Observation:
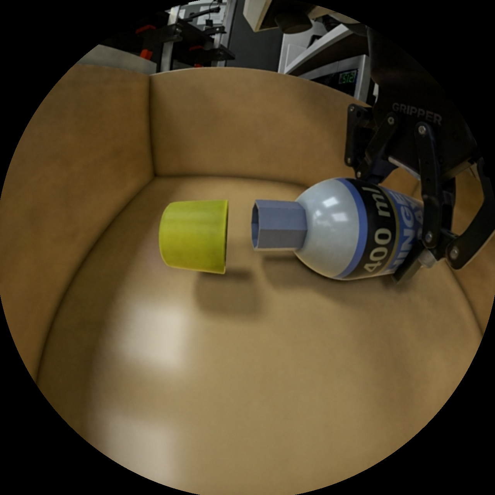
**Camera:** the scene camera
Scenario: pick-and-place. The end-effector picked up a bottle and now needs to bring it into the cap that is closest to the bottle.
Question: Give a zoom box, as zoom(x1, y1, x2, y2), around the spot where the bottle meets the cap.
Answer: zoom(200, 130, 420, 350)
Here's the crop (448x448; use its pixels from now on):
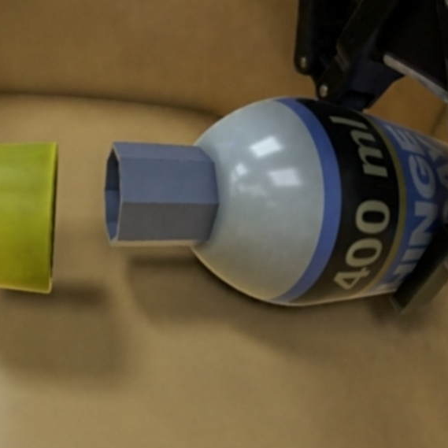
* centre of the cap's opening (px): [53, 217]
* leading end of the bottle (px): [111, 195]
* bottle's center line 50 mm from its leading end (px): [270, 199]
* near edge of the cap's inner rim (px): [51, 220]
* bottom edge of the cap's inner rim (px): [51, 282]
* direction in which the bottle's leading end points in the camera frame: [-0.99, 0.01, -0.12]
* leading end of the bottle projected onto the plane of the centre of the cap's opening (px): [56, 191]
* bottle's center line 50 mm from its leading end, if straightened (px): [273, 209]
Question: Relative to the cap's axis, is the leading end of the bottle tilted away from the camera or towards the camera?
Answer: towards
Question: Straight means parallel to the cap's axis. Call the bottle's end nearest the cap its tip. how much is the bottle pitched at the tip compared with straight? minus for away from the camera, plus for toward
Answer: +2°
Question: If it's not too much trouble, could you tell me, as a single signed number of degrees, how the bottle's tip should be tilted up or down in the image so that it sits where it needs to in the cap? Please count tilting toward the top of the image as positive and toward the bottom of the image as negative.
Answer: +3°
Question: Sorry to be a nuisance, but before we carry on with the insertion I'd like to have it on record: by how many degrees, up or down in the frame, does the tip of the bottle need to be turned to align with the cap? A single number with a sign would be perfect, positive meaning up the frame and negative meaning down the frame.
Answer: +3°
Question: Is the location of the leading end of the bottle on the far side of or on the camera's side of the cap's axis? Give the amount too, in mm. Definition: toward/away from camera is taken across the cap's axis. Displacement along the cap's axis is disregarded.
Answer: Can't tell exactly from this view: somewhere between 8.0 mm to the far side and 29.0 mm to the far side. I'd look again from closer, or from another side.
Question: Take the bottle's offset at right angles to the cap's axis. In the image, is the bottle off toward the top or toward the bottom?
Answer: Top
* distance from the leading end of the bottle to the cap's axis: 14.6 mm
